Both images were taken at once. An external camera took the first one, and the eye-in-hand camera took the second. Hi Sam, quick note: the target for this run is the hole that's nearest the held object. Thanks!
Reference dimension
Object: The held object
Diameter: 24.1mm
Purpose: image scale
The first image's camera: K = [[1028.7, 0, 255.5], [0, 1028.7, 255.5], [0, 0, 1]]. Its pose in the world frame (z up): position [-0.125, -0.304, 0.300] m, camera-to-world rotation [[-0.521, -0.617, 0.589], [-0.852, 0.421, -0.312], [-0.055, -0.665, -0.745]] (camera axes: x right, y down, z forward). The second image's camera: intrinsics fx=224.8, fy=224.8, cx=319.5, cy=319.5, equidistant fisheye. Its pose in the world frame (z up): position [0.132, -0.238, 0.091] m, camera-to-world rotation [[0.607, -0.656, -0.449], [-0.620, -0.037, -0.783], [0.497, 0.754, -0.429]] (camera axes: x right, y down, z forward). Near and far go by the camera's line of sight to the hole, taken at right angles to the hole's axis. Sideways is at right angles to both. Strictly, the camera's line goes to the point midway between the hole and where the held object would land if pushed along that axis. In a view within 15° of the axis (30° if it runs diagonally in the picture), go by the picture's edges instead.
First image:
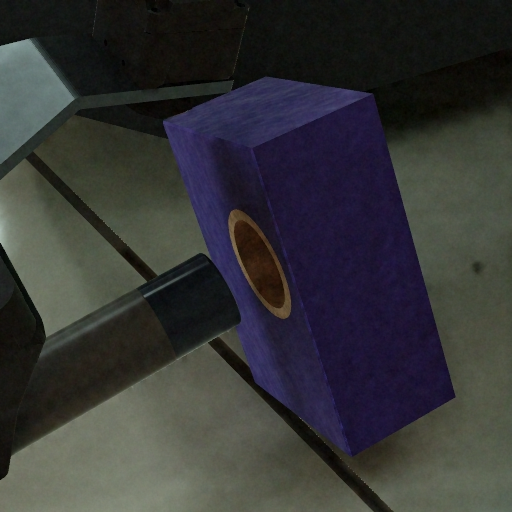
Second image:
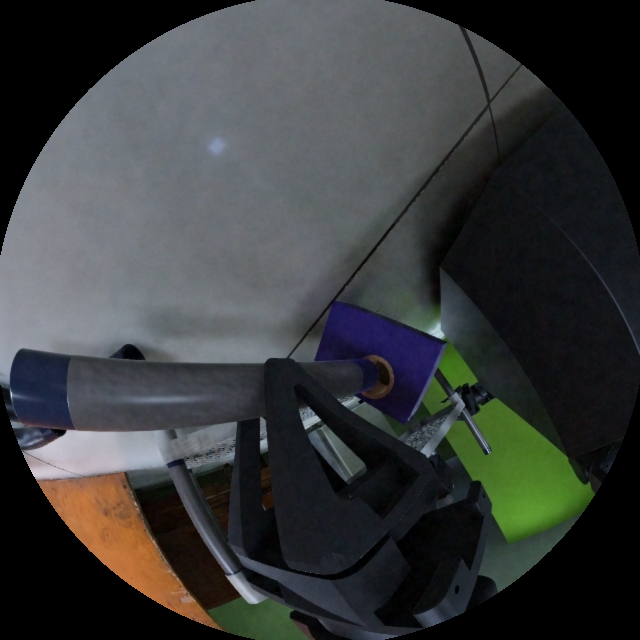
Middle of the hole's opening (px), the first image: (258, 264)
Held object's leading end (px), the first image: (220, 288)
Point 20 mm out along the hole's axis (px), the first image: (199, 293)
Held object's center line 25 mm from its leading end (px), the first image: (146, 329)
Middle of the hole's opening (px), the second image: (372, 377)
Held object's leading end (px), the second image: (364, 374)
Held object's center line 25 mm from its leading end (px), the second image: (345, 378)
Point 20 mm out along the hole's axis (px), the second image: (361, 382)
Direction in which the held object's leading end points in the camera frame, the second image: [0.66, 0.11, 0.74]
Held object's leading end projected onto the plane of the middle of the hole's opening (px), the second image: (371, 372)
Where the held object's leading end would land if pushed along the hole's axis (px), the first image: (256, 270)

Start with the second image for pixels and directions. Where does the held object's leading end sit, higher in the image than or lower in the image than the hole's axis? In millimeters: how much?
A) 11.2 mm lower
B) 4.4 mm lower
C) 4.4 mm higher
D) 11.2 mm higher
C

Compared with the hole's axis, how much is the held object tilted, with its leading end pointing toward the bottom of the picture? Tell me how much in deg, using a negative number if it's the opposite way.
+5

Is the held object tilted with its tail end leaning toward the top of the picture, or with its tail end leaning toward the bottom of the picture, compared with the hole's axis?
Up

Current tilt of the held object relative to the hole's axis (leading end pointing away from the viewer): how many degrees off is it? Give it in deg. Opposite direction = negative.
-1

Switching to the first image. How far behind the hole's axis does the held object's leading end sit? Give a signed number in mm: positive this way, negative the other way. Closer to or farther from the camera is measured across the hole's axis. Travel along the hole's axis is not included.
+4.2

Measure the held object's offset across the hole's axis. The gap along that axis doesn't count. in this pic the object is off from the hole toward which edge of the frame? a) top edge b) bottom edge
b

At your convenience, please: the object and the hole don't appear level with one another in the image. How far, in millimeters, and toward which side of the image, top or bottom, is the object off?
Toward the bottom, 1.2 mm

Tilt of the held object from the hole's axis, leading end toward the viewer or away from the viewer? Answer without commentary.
Toward

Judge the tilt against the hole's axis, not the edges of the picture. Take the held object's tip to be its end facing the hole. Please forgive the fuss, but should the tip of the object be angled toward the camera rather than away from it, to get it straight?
No
